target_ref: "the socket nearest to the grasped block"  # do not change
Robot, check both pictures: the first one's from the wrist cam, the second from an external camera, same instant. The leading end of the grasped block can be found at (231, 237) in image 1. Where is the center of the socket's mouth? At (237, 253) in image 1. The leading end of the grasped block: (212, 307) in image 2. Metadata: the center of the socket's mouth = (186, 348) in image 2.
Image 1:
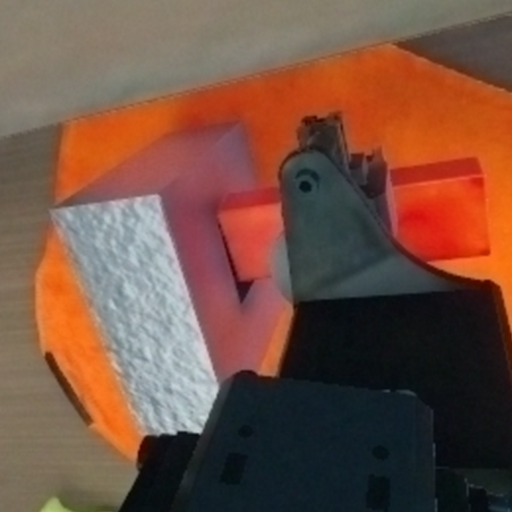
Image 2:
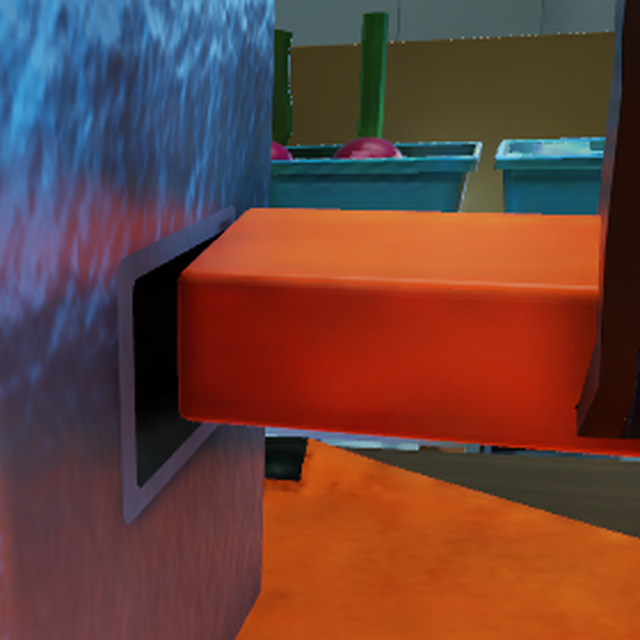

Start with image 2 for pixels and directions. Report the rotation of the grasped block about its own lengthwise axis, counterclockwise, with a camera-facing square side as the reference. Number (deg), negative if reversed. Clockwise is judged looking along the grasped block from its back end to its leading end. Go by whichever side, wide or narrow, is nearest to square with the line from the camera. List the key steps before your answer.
Across its leading end, its midline runs from (211, 374) to (213, 235)
Square to the camera, that would run from (207, 378) to (217, 234)
So it's rolled about 16° counterclockwise
So: 16
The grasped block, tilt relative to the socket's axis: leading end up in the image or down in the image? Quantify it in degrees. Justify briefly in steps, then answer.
Leading end at (212, 307)
30 mm back along its center line: (518, 322)
If it were straight, that would be at (519, 314)
The difference has a component of 8.1 px down in the image
At about 10.83 px/mm, that's 8.1 / 10.83 = 0.7 mm
Its back end leans asin(0.7 / 30) = 1° that way, so its leading end points up in the image
So: Up, 1°
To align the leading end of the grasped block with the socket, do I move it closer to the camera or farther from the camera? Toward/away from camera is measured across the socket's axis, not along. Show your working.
Image 2: leading end at (212, 307), socket at (186, 348)
Image 1: leading end at (231, 237), socket at (237, 253)
Let g be the gap along the axis, d the offset away from image 2's camera, and s the offset downward in image 2
s ≈ -4.2 mm
In image 2 it looks 2.5 mm out along the axis: 0.97 g + 0.26 d = 2.5
In image 1 it looks -5.7 mm across the axis (down is positive): -0.97 d - 0.24 s = -5.7
Solving: g = 0.7 mm, d = 6.9 mm
So: Closer
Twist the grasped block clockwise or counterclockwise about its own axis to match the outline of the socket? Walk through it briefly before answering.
Across its leading end, its midline runs from (211, 374) to (213, 235)
Matched to the socket, that would run from (210, 376) to (214, 234)
So it's rolled about 5° counterclockwise
So: Clockwise
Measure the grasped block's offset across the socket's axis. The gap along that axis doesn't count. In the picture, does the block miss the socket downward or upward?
It misses upward in the picture.
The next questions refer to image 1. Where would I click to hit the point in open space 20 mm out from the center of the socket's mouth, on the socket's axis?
(289, 248)
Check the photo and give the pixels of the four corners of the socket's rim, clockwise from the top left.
(233, 202), (254, 279), (241, 305), (217, 222)
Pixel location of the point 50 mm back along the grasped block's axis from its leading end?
(370, 220)
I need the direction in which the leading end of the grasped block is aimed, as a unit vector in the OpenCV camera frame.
[-0.95, 0.13, 0.27]
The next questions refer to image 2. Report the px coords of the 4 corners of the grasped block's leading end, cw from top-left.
(173, 272), (245, 205), (242, 334), (174, 423)
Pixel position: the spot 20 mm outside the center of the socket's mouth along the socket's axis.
(392, 356)
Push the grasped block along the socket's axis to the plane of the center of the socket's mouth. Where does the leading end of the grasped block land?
(205, 306)
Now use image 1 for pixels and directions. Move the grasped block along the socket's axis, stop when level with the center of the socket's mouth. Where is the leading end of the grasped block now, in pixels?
(230, 237)
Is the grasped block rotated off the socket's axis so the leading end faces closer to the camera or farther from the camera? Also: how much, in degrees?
Closer, 1°
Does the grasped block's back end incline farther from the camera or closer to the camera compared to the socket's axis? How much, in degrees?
Farther, 1°
